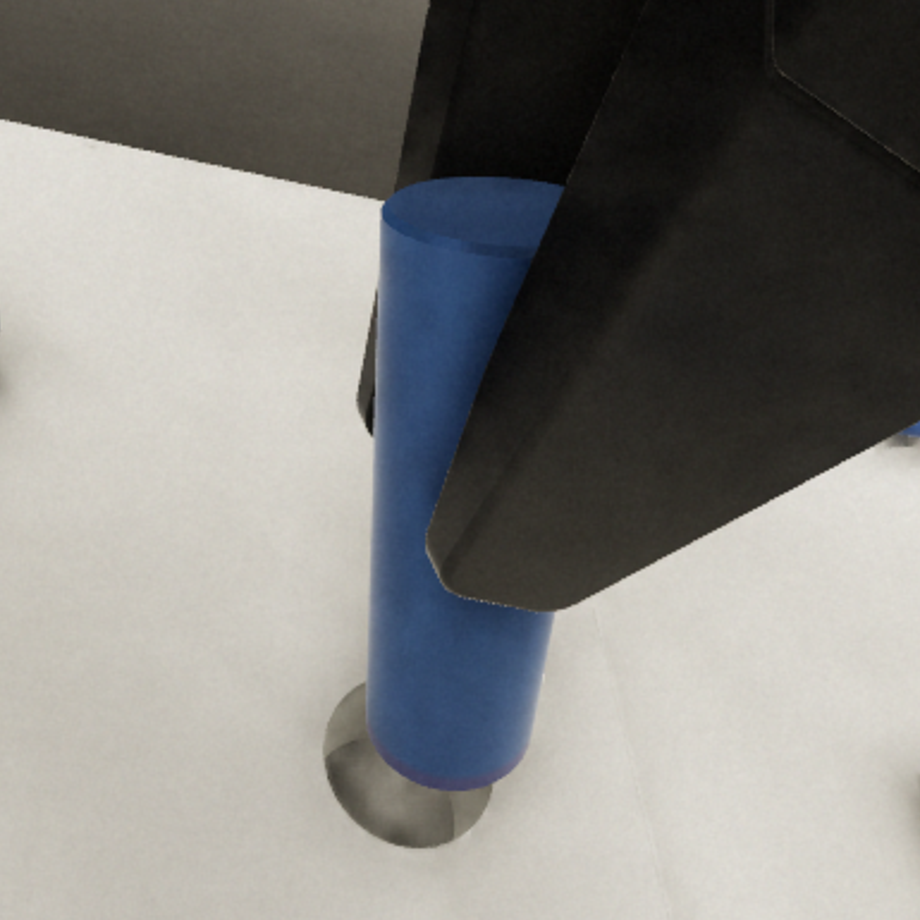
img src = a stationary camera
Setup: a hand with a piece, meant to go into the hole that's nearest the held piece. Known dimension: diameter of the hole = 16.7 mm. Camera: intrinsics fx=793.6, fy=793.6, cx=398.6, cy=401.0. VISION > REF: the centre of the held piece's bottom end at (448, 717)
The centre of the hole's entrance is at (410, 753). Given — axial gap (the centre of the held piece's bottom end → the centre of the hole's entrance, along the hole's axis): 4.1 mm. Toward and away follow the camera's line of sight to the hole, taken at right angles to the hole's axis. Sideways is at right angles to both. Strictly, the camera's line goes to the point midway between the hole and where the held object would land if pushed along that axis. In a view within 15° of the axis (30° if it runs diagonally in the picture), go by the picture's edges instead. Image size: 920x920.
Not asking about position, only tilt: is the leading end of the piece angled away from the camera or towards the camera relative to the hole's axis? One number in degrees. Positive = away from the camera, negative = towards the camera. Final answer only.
-3
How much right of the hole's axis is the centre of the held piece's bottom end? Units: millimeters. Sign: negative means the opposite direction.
+1.6
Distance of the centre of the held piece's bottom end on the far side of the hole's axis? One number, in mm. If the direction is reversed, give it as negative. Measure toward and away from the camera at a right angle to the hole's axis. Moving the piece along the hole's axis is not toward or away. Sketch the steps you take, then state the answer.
Leading end at (448, 717), hole at (410, 753)
Gap along the axis ≈ 4.1 mm
Pushed straight in, it lands at (437, 737)
Its miss has a component of 28.2 px away from the camera
Scale that way ≈ 9.31 px/mm
Offset = 28.2 / 9.31 = 3.0 mm
So: +3.0
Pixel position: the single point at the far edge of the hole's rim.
(445, 688)
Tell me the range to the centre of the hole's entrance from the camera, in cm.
8.4 cm
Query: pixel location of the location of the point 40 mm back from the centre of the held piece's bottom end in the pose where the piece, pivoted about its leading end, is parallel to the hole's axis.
(615, 409)
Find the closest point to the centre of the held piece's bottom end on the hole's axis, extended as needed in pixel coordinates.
(420, 733)
